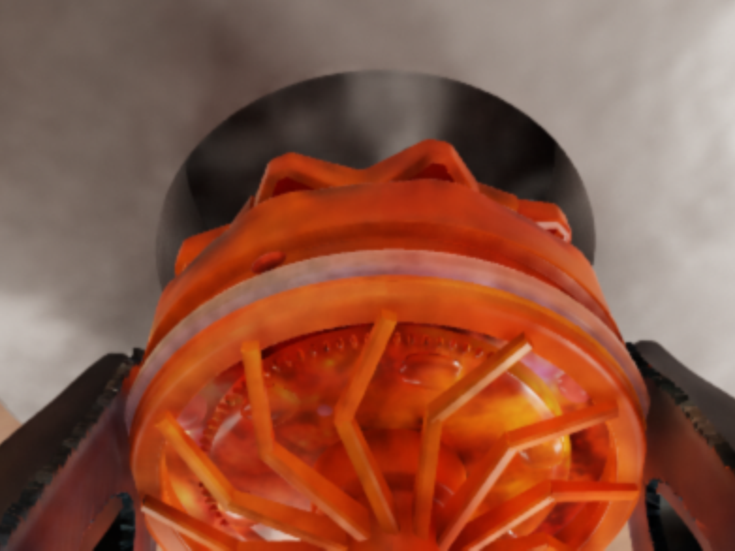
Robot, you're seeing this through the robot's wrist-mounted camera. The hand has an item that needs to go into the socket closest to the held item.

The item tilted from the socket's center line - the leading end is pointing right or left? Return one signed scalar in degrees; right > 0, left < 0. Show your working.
Leading end at [380, 308]
20 mm back along its center line: [386, 449]
If it were straight, that would be at [388, 446]
The difference has a component of 1.7 px left
At about 10.0 px/mm, that's 1.7 / 10.0 = 0.2 mm
Its rear end leans asin(0.2 / 20) = 1° that way, so its leading end points right
Answer: 1
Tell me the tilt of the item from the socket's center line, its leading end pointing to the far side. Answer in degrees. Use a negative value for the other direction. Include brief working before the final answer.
Leading end at [380, 308]
20 mm back along its center line: [386, 449]
If it were straight, that would be at [388, 446]
The difference has a component of 3.2 px to the far side
At about 6.86 px/mm, that's 3.2 / 6.86 = 0.5 mm
Its rear end leans asin(0.5 / 20) = 1° that way, so its leading end points to the near side
Answer: -1
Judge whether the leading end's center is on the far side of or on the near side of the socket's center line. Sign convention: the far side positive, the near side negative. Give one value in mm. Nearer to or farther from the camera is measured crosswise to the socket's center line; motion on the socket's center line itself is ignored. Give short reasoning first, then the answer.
Leading end at [380, 308], socket at [376, 265]
Gap along the axis ≈ 3.4 mm
Pushed straight in, it lands at [379, 289]
Its miss has a component of 24.3 px to the far side
Scale that way ≈ 6.38 px/mm
Offset = 24.3 / 6.38 = 3.8 mm
Answer: 3.8
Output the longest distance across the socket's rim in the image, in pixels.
439 px
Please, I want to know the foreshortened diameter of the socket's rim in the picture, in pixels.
347 px
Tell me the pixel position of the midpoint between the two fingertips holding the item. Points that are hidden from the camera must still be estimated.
[383, 390]
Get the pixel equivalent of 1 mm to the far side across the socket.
6.5
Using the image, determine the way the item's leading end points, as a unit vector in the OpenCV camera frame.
[-0.01, -0.50, 0.87]
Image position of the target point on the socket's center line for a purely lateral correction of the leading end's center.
[377, 283]
